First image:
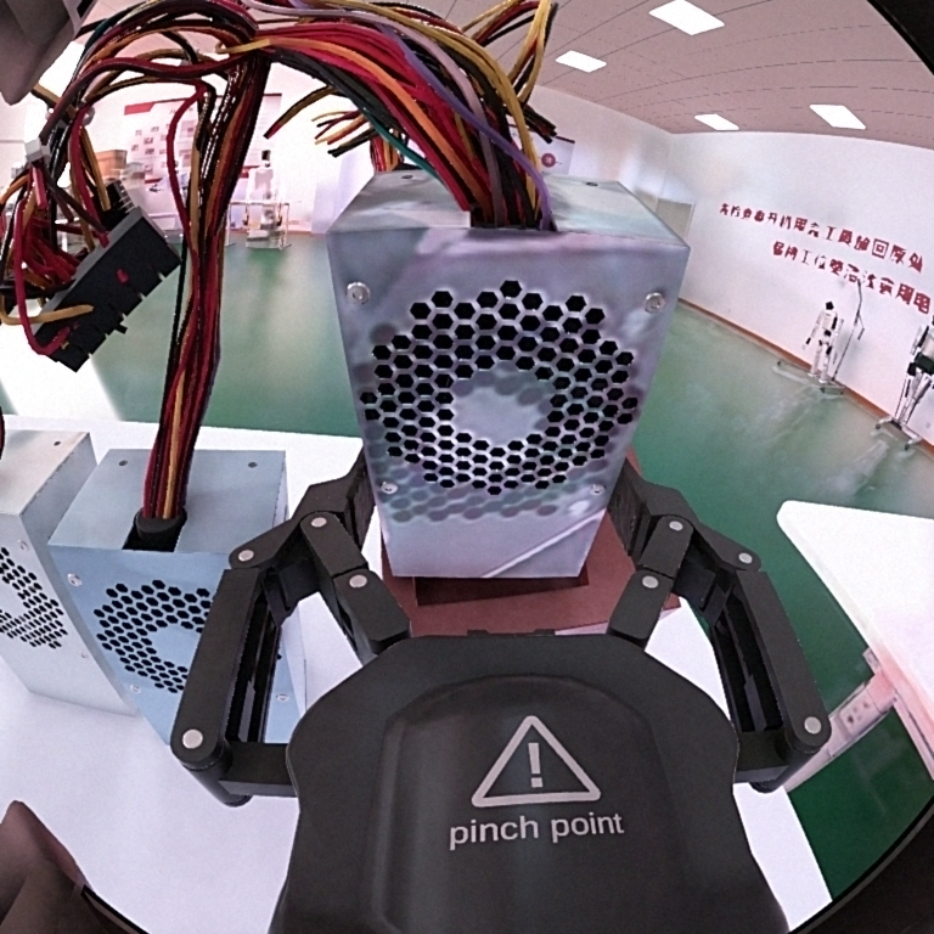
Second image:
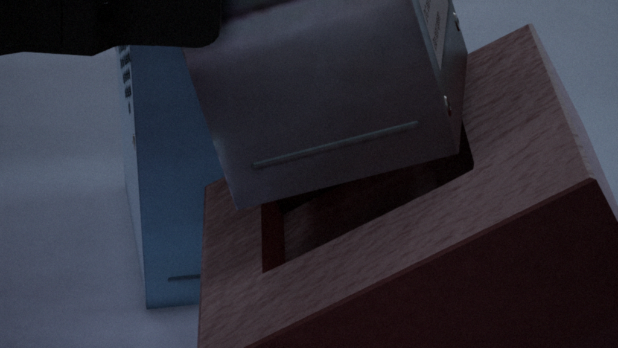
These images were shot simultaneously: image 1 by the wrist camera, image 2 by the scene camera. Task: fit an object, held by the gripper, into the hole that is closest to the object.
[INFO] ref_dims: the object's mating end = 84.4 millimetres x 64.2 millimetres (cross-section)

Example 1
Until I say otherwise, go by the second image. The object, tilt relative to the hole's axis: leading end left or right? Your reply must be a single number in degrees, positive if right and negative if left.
-10

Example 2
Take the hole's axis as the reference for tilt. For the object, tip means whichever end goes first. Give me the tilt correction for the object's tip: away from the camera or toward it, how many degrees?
Toward the camera, 2°

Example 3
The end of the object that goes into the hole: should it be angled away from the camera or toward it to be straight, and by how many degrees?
Toward the camera, 2°

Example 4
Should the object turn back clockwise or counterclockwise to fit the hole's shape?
counterclockwise

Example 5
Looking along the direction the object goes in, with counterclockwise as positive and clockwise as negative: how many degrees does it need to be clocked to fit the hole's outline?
7°

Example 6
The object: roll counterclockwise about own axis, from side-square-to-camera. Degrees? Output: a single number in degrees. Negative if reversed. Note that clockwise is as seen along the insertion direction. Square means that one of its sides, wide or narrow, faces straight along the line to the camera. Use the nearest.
-10

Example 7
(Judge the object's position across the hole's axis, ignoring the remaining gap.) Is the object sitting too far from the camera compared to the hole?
Yes

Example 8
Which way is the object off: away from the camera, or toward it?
away
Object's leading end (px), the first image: [485, 519]
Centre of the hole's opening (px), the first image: [495, 535]
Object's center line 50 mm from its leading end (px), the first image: [490, 446]
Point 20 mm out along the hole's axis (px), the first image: [498, 517]
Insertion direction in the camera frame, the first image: [-0.02, 0.52, 0.85]
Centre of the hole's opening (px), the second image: [361, 171]
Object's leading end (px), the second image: [357, 128]
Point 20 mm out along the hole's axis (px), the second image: [329, 112]
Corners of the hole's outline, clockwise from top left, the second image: [260, 172], [450, 77], [475, 168], [262, 274]
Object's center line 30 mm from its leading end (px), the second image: [326, 32]
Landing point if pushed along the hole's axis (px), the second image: [373, 158]
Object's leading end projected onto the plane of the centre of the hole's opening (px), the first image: [483, 528]
